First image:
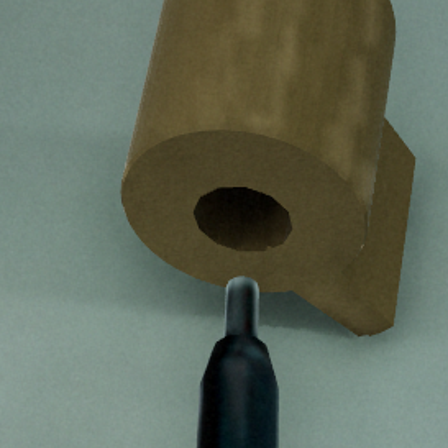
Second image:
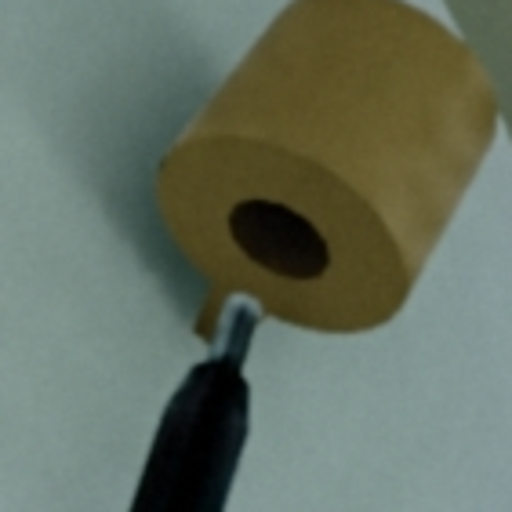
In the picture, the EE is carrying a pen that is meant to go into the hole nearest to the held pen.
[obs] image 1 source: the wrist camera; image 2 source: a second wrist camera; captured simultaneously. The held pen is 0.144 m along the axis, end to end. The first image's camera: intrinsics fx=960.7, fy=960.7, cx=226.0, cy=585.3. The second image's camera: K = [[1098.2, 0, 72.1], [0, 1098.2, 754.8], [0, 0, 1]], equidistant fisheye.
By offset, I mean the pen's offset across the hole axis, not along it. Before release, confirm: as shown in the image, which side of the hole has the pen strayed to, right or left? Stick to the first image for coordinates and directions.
Right
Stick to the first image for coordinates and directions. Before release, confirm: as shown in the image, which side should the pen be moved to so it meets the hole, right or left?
Left
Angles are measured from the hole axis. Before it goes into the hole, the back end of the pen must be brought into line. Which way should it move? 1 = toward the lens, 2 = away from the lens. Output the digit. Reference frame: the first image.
2
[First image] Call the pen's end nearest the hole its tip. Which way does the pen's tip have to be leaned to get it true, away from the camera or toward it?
Toward
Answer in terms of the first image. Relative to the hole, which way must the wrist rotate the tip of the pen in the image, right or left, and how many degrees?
Right, 7 degrees
